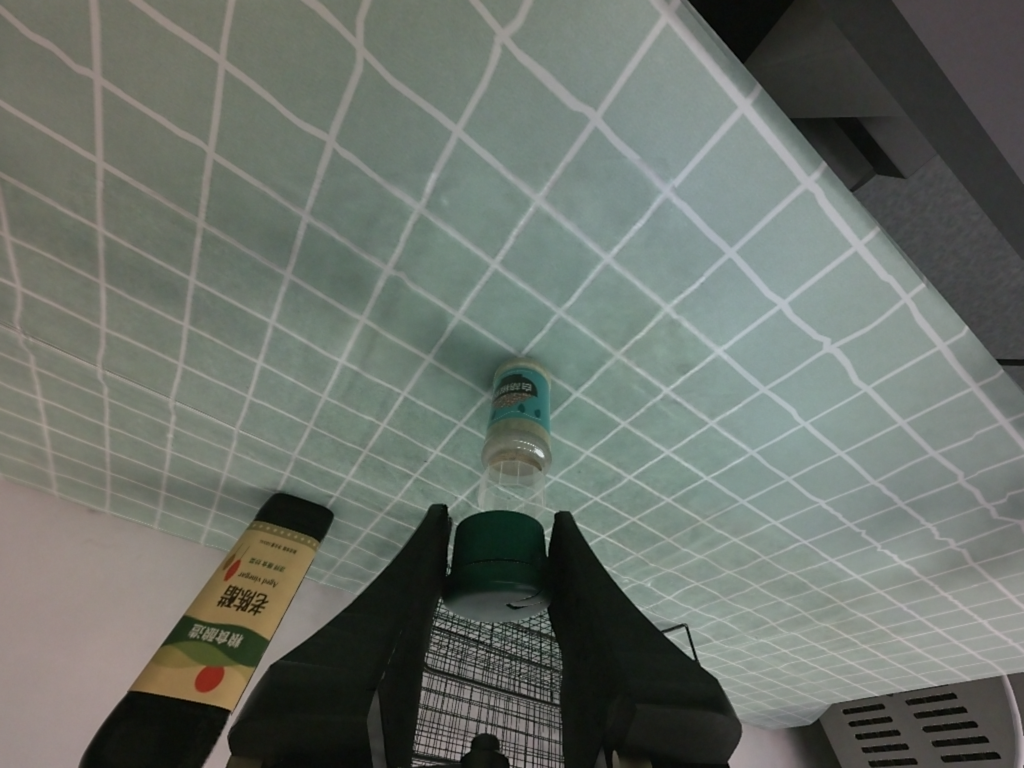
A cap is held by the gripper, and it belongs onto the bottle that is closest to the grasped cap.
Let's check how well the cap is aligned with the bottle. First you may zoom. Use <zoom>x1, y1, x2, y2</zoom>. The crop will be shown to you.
<zoom>380, 380, 640, 640</zoom>
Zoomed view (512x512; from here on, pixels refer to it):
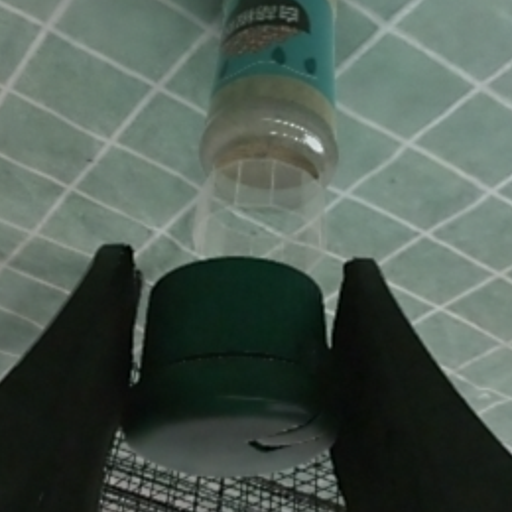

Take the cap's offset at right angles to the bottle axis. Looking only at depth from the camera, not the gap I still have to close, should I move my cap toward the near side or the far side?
Toward the far side.

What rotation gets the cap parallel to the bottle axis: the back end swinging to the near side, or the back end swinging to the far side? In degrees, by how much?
Near side, 3.6°

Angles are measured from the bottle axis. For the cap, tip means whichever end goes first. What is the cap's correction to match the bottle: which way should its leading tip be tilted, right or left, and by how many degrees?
Right, 4.7 degrees

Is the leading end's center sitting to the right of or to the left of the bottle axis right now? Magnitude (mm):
Left, 4 mm
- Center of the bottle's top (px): [259, 246]
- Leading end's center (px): [236, 301]
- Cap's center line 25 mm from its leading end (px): [233, 450]
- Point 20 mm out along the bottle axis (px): [252, 329]
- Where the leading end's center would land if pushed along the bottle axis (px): [246, 199]
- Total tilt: 5.9°
